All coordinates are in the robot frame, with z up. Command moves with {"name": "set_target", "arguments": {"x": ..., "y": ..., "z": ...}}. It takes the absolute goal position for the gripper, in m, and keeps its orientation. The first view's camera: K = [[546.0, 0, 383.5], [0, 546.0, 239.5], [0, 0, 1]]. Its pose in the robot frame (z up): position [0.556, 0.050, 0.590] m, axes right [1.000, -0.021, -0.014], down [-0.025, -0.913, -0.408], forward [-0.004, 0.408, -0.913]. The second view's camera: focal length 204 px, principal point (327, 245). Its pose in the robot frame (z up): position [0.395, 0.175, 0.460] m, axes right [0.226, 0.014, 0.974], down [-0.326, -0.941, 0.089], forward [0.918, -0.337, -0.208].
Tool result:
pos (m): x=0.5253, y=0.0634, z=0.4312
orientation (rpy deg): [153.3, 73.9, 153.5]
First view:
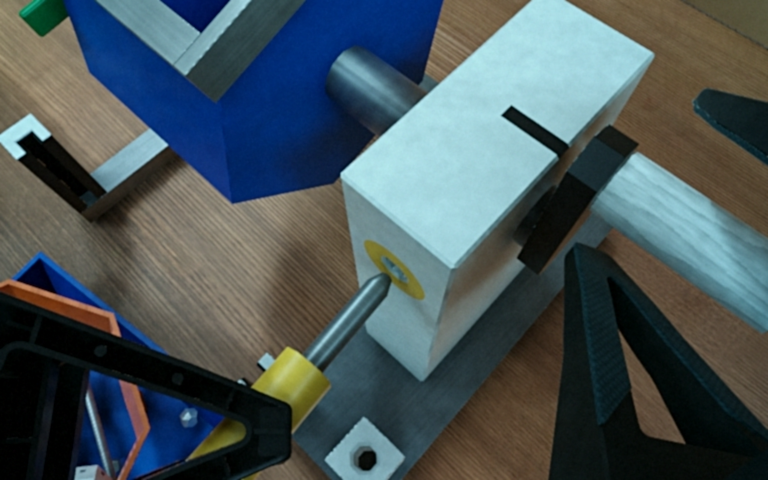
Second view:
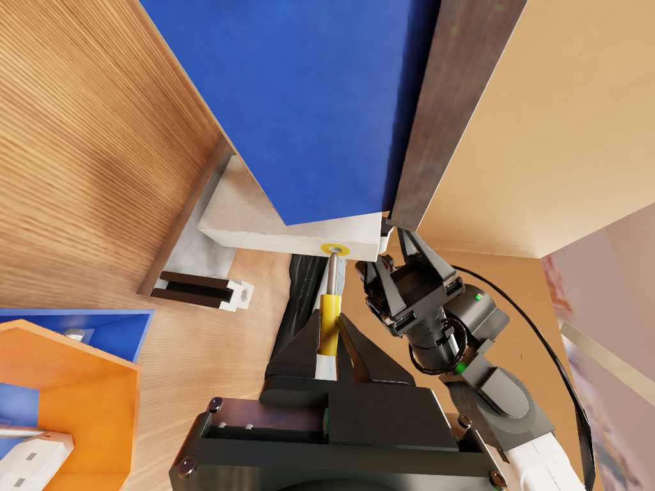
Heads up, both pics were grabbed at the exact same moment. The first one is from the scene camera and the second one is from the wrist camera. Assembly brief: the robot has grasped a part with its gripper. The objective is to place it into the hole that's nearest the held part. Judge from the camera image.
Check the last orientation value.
[153.3, 73.9, 153.5]
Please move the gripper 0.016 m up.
{"name": "set_target", "arguments": {"x": 0.5253, "y": 0.0634, "z": 0.4472}}
